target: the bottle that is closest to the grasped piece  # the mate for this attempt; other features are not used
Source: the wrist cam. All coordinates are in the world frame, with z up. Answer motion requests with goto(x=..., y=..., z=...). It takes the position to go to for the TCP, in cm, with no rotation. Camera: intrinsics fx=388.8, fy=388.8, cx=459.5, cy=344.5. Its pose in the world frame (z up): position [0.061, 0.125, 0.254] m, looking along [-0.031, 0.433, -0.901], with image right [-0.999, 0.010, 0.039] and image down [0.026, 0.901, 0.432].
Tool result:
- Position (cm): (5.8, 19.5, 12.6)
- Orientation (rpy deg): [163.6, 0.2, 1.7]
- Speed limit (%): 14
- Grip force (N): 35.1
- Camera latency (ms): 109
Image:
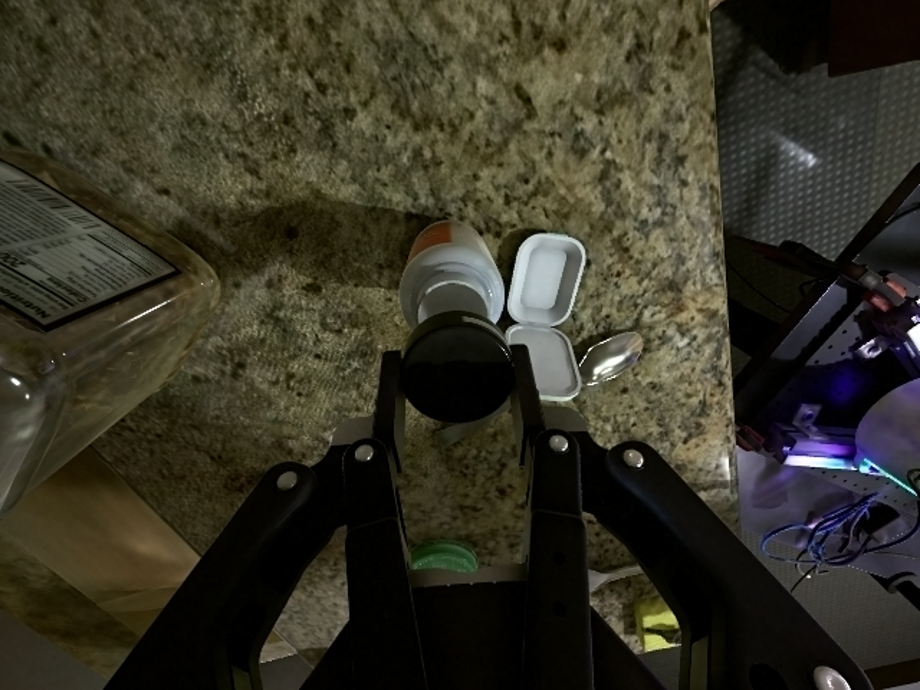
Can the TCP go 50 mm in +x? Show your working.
Now at (5.8, 19.5, 12.6)
Move by (5.0, 0.0, 0.0)
x: 5.8 + 5.0 = 10.8
y: 19.5 + 0.0 = 19.5
z: 12.6 + 0.0 = 12.6
Answer: goto(x=10.8, y=19.5, z=12.6)
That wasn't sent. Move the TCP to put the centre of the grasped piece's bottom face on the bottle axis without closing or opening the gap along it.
goto(x=5.9, y=18.7, z=12.6)
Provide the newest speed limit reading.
14%
